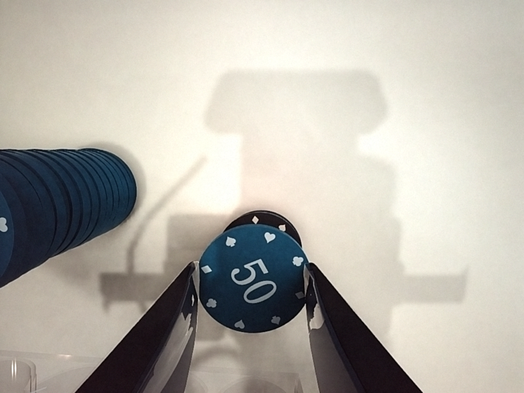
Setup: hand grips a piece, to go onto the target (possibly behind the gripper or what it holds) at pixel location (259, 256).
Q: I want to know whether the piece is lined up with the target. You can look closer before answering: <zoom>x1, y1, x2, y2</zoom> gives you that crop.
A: <zoom>180, 190, 360, 370</zoom>
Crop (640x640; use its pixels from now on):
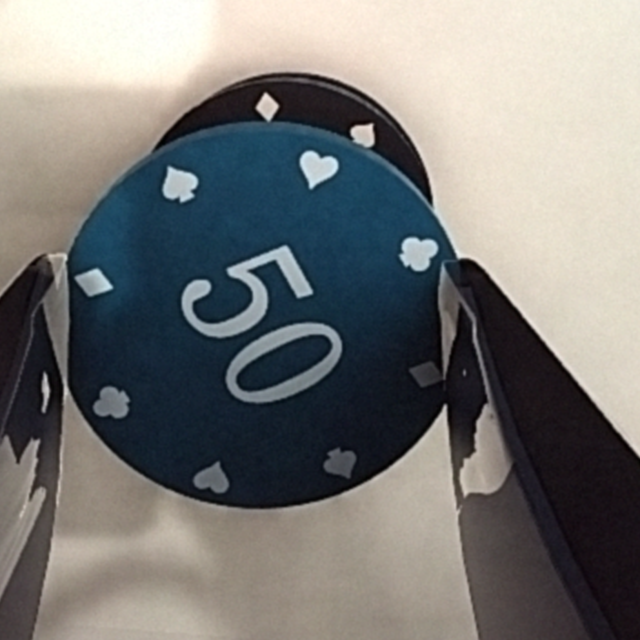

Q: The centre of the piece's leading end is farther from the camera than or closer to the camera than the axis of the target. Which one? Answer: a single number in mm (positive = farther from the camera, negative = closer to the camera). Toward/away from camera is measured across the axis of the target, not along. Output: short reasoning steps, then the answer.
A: Leading end at (263, 311), target at (281, 235)
Gap along the axis ≈ 20.5 mm
Pushed straight on, it lands at (268, 236)
Its miss has a component of 1.8 px farther from the camera
Scale that way ≈ 7.85 px/mm
Offset = 1.8 / 7.85 = 0.2 mm
Answer: 0.2

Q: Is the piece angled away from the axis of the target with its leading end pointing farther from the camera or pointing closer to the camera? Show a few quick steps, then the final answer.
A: Leading end at (263, 311)
10 mm back along its center line: (262, 377)
If it were straight, that would be at (259, 365)
The difference has a component of 12.0 px farther from the camera
At about 11.55 px/mm, that's 12.0 / 11.55 = 1.0 mm
Its rear end leans asin(1.0 / 10) = 6° that way, so its leading end points closer to the camera
Answer: Closer

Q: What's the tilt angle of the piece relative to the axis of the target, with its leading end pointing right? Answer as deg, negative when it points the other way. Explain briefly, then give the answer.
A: Leading end at (263, 311)
10 mm back along its center line: (262, 377)
If it were straight, that would be at (259, 365)
The difference has a component of 3.0 px right
At about 11.96 px/mm, that's 3.0 / 11.96 = 0.3 mm
Its rear end leans asin(0.3 / 10) = 2° that way, so its leading end points left
Answer: -2

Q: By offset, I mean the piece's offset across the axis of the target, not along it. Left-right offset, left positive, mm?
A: 1.6 mm
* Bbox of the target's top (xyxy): [127, 83, 436, 382]
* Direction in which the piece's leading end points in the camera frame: [-0.02, -0.17, 0.98]
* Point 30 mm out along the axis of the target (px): (279, 360)
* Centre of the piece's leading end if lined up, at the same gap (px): (280, 309)
